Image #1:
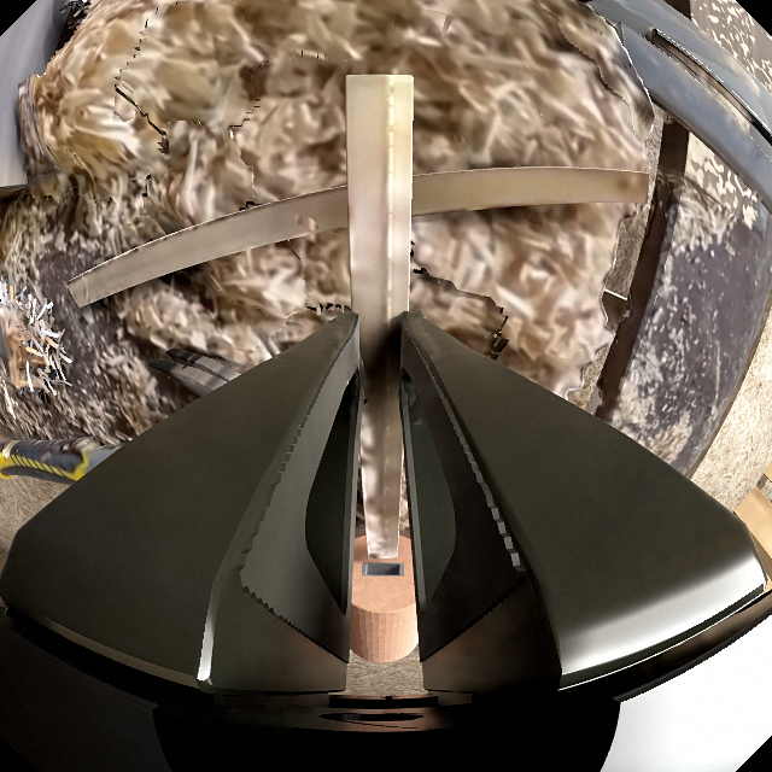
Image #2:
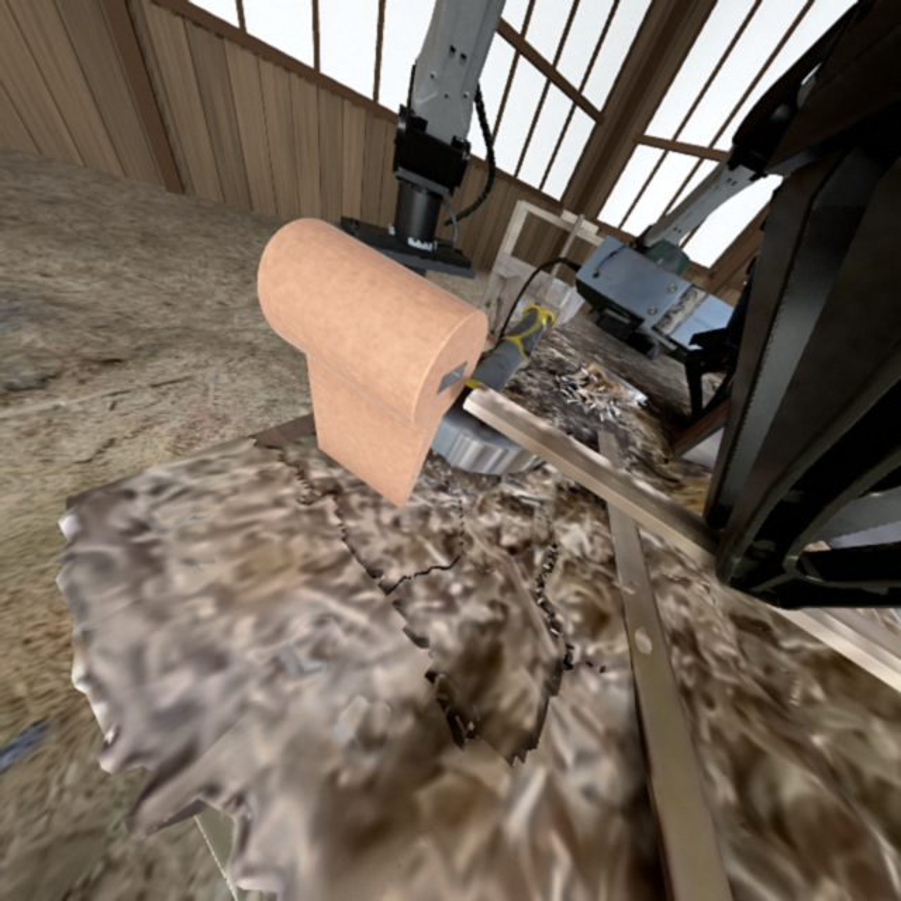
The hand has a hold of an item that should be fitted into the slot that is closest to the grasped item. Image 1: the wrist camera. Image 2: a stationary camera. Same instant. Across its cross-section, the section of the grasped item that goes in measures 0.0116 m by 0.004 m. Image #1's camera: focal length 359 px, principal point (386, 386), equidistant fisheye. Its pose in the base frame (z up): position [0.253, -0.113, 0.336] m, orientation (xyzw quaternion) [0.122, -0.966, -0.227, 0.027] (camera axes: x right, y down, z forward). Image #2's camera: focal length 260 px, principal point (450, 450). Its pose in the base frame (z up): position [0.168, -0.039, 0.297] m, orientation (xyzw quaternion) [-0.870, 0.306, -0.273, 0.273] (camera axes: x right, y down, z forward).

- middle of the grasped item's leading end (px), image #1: (382, 555)
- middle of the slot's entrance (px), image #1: (382, 569)
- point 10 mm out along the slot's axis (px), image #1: (383, 553)
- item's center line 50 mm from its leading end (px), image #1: (380, 445)
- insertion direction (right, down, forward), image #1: [-0.02, 0.90, 0.45]
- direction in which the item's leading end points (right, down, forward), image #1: [0.00, 0.90, 0.44]
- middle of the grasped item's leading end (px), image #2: (470, 393)
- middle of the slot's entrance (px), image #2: (452, 377)
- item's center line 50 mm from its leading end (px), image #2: (623, 489)
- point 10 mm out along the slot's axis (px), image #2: (480, 394)
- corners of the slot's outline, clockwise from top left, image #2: (444, 376), (465, 363), (459, 377), (438, 392)
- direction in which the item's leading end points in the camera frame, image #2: [-0.82, -0.55, 0.13]
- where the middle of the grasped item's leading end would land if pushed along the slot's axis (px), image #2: (451, 381)
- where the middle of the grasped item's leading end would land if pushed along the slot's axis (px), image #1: (382, 565)
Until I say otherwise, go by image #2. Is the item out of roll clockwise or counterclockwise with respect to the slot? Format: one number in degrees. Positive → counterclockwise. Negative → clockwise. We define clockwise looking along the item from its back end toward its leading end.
1
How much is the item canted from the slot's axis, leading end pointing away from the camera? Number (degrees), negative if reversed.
-1
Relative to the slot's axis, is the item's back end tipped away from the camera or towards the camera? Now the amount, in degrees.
away, 1°
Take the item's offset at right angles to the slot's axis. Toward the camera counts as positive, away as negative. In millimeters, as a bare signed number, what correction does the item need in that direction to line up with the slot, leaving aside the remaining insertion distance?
1.1
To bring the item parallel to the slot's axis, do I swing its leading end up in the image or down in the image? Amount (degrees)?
0°
